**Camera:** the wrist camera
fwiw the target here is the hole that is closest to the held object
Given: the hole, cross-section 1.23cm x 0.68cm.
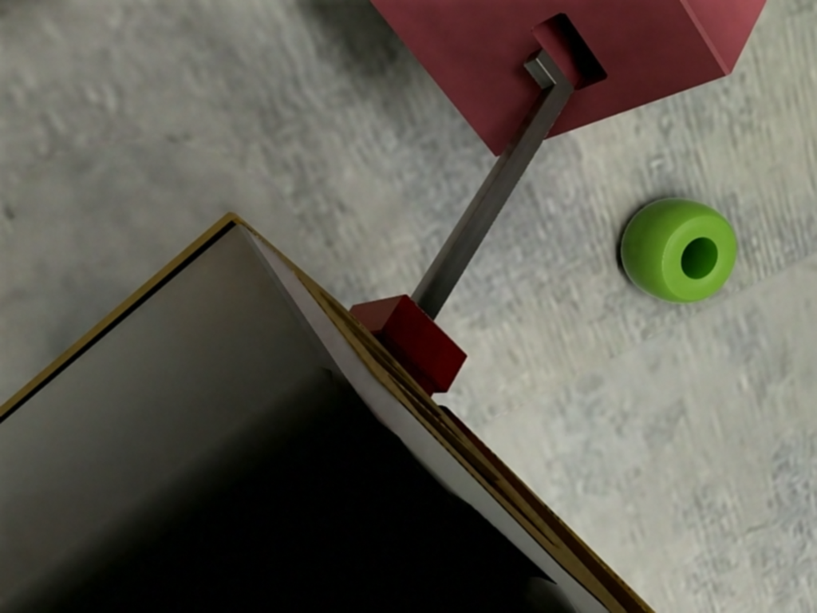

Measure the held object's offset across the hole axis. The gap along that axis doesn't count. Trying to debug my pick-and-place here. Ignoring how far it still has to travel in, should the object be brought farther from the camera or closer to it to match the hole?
Closer
